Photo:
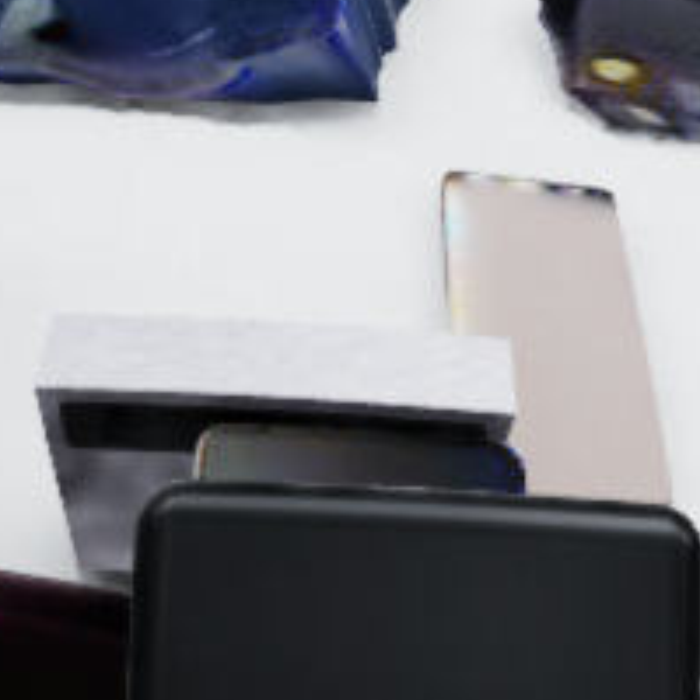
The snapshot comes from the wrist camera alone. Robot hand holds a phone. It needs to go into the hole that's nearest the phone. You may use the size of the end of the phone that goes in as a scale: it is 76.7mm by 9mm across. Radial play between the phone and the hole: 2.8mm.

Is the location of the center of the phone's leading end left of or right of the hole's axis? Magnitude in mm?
Right, 21.7 mm
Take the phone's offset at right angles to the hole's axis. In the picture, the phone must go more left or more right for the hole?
More left
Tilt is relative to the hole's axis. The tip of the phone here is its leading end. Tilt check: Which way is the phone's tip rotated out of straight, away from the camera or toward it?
The tip is rotated 7° toward the camera.
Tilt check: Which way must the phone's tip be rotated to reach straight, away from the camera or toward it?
The tip must be rotated 7° away from the camera.
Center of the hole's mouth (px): [271, 434]
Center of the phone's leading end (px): [362, 438]
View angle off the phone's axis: 58 degrees
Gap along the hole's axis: 0.8 mm
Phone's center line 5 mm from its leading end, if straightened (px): [362, 454]
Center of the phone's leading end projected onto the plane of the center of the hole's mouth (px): [362, 435]
